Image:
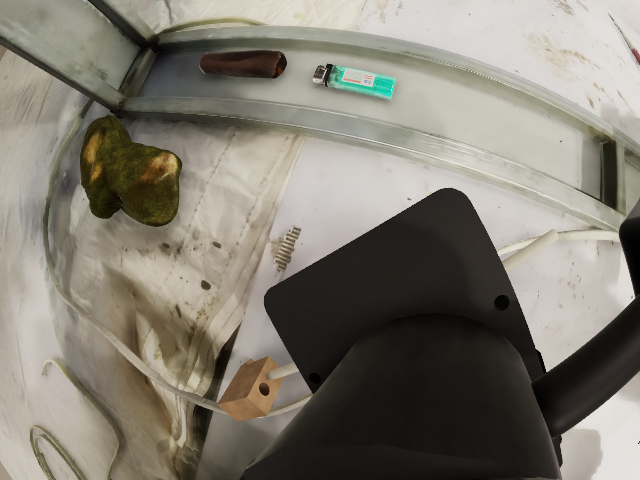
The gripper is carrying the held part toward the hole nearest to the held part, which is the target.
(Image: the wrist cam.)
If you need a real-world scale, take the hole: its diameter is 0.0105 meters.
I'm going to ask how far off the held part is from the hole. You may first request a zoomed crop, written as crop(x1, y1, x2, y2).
crop(210, 340, 310, 440)
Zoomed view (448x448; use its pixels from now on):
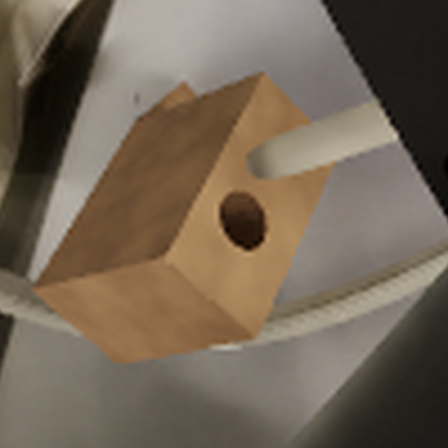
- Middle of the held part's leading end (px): (251, 166)
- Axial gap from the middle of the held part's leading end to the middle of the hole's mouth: 0.9 mm
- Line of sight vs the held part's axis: 51 deg
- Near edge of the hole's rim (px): (221, 227)
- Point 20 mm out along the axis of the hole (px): (329, 194)
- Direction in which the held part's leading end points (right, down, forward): [-0.82, 0.49, 0.31]

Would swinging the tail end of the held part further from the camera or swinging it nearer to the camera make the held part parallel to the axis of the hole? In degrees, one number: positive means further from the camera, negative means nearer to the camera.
-5

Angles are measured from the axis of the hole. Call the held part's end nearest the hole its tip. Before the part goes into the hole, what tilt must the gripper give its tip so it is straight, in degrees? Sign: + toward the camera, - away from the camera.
-5°
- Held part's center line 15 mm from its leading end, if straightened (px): (314, 145)

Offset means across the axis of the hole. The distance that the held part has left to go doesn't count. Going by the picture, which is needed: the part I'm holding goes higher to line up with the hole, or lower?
lower

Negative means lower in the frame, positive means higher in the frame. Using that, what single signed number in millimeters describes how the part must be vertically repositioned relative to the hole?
-8.3 mm
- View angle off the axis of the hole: 44 deg
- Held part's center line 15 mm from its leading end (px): (319, 143)
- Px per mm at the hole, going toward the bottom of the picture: 5.9
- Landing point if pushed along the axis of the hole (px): (248, 167)

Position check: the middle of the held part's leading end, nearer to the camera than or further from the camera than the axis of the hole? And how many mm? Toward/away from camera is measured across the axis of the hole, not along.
Further, 5.4 mm
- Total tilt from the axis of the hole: 5 deg
